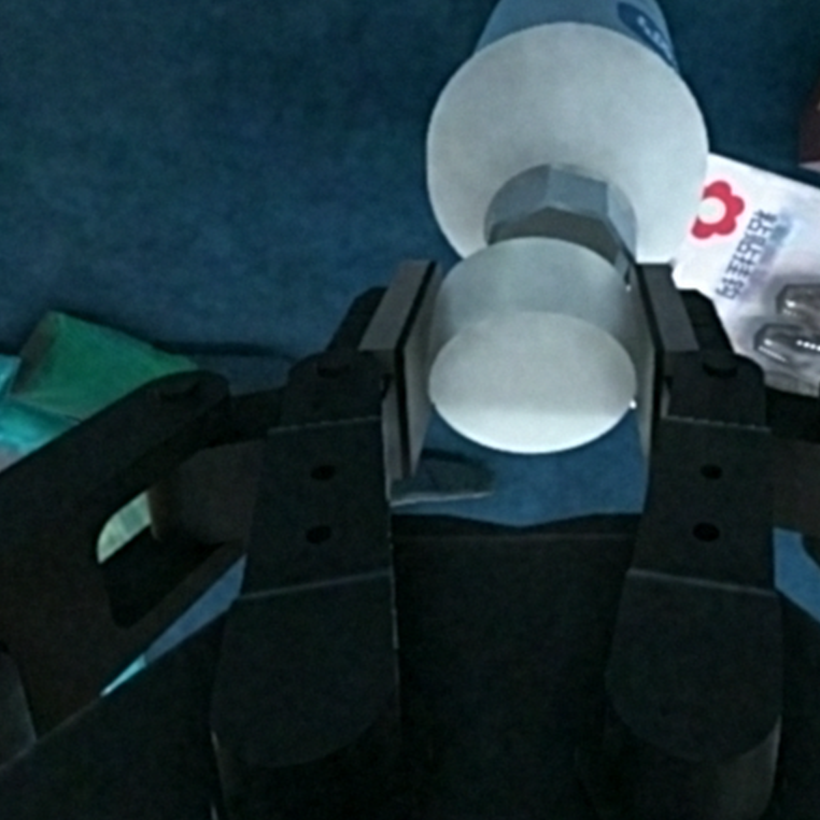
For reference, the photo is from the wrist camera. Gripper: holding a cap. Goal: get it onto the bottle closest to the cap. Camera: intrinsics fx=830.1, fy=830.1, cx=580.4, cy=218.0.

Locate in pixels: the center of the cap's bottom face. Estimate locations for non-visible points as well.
(534, 315)

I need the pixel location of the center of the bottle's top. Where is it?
(556, 270)

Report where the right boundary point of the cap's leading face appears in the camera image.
(631, 320)

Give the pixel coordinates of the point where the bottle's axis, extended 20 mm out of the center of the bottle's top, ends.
(550, 331)

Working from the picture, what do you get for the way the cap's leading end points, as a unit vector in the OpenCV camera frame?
[-0.04, -0.60, 0.80]

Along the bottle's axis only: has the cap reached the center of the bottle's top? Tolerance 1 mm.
No

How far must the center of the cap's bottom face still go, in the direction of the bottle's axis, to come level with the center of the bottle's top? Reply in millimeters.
10.4 mm

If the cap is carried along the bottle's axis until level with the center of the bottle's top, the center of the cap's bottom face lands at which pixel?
(538, 284)

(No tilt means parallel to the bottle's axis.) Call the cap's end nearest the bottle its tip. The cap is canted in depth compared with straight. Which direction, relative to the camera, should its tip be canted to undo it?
Away from the camera

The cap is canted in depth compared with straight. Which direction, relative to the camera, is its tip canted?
Toward the camera

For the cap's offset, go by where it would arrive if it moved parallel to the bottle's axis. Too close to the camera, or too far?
Too far.

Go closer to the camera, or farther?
Closer.

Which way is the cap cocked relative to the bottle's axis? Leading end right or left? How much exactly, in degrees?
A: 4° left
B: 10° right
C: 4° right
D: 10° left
A

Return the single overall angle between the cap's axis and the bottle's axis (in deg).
9°
